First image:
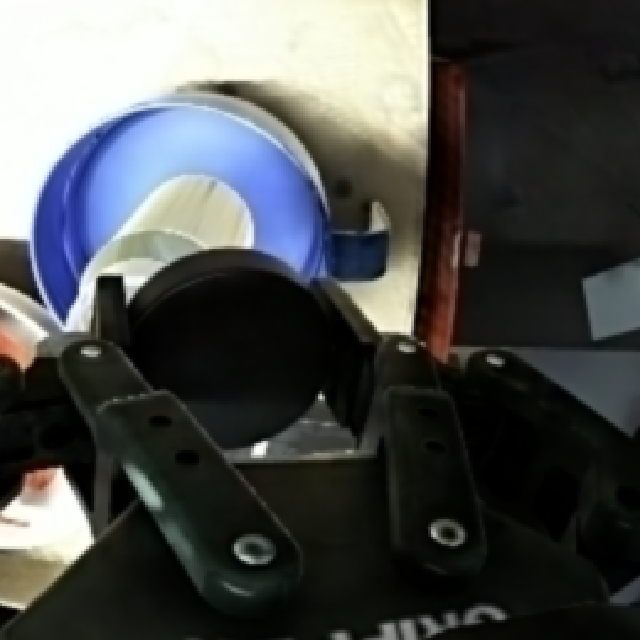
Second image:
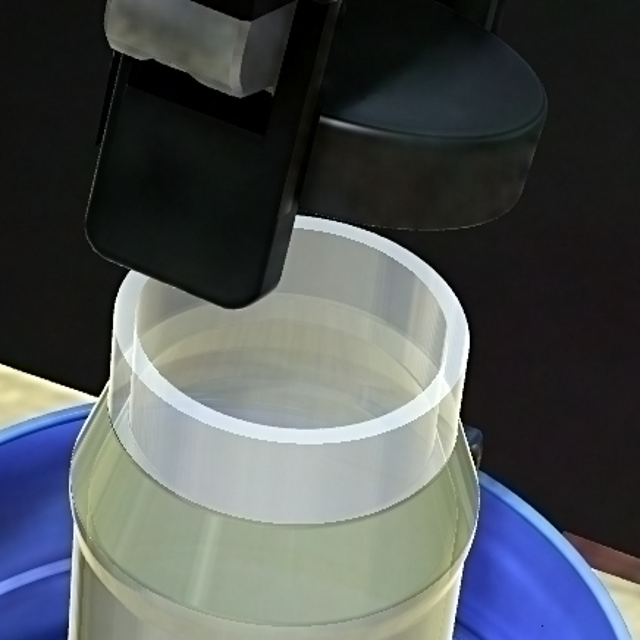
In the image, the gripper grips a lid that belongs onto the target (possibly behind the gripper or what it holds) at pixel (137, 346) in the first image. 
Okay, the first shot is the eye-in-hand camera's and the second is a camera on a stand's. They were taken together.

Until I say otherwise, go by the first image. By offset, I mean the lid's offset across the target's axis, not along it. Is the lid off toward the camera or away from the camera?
toward the camera
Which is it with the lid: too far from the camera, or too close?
Too close to the camera, 15.3 mm.
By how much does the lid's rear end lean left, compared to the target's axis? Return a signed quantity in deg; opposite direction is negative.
-17
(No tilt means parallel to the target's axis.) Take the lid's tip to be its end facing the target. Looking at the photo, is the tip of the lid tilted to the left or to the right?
To the left.
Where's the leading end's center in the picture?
(221, 343)
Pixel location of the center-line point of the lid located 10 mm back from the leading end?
(228, 366)
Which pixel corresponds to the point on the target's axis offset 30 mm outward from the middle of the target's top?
(105, 407)
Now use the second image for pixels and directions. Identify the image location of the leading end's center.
(317, 127)
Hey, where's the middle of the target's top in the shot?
(292, 324)
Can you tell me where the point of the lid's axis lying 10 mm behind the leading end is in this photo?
(341, 50)
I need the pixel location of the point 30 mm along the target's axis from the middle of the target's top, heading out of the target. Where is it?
(315, 110)
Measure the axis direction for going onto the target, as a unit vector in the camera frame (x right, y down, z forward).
[-0.13, 0.74, 0.66]
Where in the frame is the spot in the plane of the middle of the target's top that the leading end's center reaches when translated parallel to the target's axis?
(310, 193)
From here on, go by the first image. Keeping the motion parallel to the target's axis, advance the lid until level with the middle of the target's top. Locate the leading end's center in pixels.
(225, 325)
